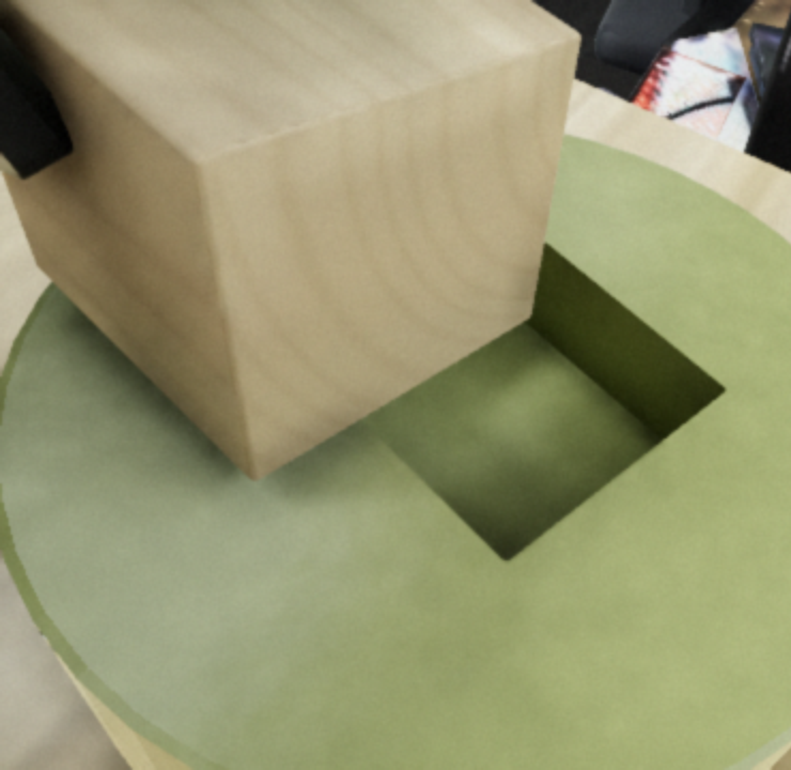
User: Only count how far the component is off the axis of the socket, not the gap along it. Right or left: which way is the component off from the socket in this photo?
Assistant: It's off to the left.

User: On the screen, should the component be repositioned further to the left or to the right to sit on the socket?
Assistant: It should be repositioned further to the right.

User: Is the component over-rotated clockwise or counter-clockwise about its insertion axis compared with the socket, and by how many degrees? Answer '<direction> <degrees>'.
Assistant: counter-clockwise 2

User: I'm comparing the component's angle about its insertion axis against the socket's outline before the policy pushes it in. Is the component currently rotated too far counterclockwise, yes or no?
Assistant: Yes.

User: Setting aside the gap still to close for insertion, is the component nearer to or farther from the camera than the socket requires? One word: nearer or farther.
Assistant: farther

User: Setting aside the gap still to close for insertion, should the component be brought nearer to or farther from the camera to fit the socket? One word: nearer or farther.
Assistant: nearer
